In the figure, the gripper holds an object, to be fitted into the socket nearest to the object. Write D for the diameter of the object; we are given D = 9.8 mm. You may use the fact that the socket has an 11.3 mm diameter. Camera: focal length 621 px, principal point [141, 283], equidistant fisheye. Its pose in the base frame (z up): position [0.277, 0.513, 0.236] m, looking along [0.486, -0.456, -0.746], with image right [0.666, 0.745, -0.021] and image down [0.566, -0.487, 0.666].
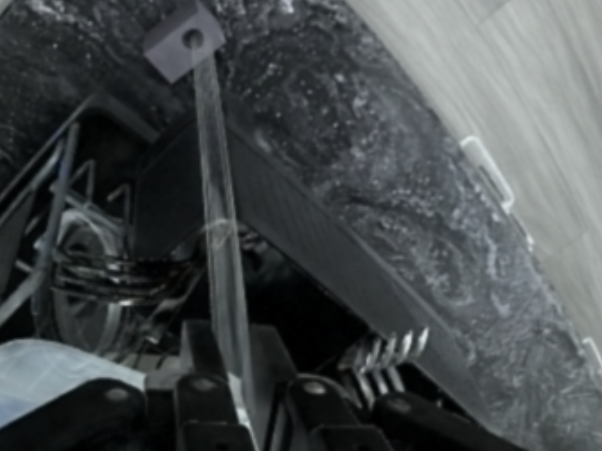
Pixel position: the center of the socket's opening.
[193, 39]

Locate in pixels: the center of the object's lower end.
[201, 39]

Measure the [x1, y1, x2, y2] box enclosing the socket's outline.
[181, 28, 204, 49]

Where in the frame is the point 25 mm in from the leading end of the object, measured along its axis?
[203, 62]

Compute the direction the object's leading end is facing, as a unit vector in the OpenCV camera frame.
[0.03, -0.75, 0.66]

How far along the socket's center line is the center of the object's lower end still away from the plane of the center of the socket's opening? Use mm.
Hard to tell from this far: probably 0 to 9 mm. A closer look would help.

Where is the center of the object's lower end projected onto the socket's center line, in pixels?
[193, 40]

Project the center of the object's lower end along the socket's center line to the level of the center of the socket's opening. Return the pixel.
[200, 38]

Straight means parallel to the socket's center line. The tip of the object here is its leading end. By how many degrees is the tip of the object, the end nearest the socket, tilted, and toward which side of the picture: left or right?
2° to the right

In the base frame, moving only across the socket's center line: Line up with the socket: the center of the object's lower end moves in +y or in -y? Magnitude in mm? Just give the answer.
3.4 mm -y

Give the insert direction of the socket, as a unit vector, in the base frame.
[0.00, 0.00, -1.00]

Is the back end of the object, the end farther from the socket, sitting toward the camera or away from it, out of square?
Away from it

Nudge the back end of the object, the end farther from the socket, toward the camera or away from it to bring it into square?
Toward the camera

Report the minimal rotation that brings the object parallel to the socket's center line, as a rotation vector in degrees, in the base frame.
[-5, -5, 0]

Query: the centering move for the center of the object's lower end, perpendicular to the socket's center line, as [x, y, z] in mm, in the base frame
[-1.9, -3.4, 0.0]
